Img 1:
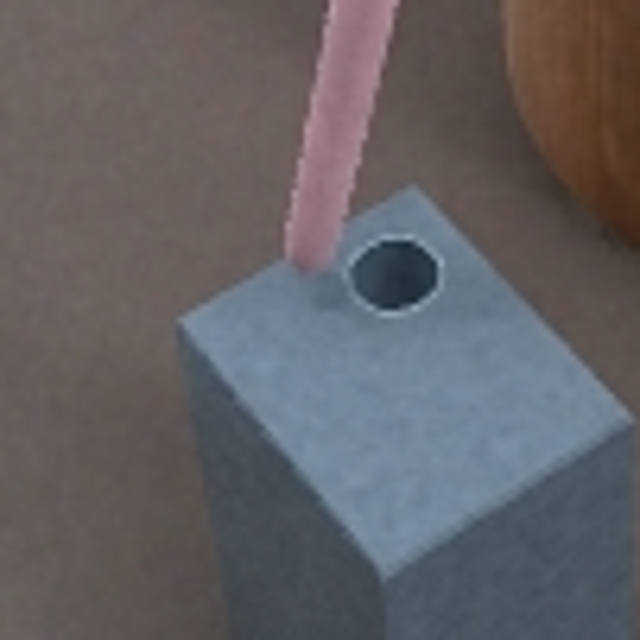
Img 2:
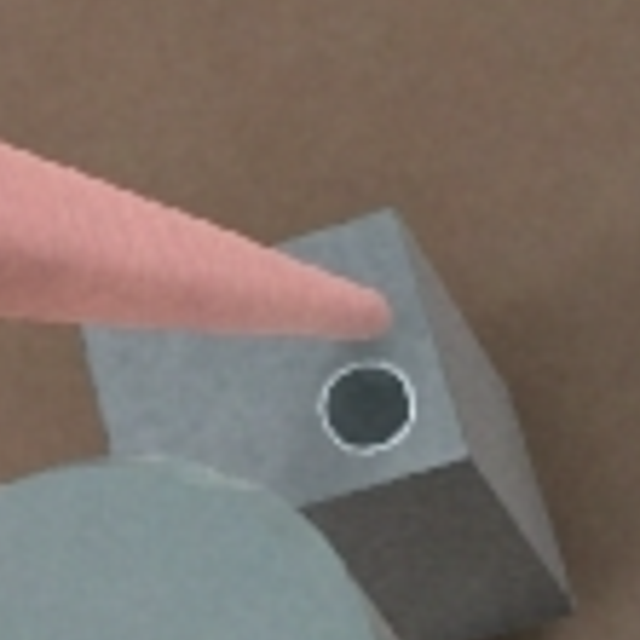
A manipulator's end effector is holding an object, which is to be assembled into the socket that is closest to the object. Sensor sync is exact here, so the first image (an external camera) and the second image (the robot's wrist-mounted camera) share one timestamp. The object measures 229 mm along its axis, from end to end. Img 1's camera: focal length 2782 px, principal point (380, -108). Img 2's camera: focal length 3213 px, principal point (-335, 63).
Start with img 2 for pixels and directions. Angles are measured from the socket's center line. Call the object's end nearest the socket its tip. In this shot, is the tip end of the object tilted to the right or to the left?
It's tilted to the left.
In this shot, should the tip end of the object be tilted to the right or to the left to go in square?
It should be tilted to the right.
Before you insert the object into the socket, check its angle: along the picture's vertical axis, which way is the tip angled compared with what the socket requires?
Up
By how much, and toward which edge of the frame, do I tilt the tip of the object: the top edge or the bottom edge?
16° toward the bottom edge
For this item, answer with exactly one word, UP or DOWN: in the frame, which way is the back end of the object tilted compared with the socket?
DOWN
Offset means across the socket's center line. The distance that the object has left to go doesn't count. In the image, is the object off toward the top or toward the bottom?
Top
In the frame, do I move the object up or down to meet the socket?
down
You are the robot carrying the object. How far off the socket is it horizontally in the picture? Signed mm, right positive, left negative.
+2 mm
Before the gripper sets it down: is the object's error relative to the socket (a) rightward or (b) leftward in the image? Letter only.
a
